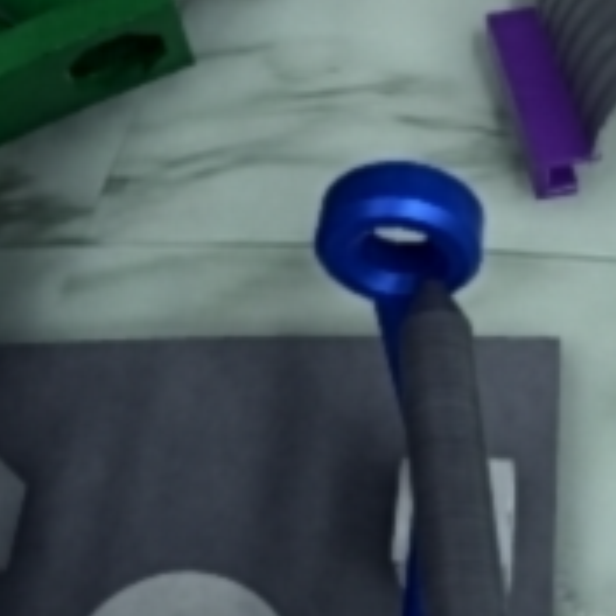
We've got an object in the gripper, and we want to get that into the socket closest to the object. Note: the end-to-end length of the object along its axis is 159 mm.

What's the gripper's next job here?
Swing the object's rear end 9° left, pivoting on its leading end. Move the object 0.0061 m left and 0.0017 m to the near side. Then guide it straight in.
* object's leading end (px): [430, 284]
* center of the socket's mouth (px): [396, 262]
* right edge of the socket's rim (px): [446, 268]
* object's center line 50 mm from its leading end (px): [460, 568]
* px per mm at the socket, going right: 6.1
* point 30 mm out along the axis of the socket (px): [375, 420]
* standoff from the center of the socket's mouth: 0.0025 m
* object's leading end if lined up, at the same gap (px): [394, 274]
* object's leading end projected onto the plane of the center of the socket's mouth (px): [432, 272]
